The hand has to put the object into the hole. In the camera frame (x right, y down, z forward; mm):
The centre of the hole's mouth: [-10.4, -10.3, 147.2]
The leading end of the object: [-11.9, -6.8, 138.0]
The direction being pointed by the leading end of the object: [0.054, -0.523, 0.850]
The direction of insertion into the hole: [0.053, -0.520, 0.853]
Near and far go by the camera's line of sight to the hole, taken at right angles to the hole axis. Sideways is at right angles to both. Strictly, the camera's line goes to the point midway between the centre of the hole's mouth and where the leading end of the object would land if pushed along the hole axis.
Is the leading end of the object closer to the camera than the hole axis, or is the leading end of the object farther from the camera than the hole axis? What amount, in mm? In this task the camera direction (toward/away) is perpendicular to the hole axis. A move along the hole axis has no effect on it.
Closer, 1.4 mm

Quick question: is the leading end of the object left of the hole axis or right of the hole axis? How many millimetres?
Left, 1.4 mm

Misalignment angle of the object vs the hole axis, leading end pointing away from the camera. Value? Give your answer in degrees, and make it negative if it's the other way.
0
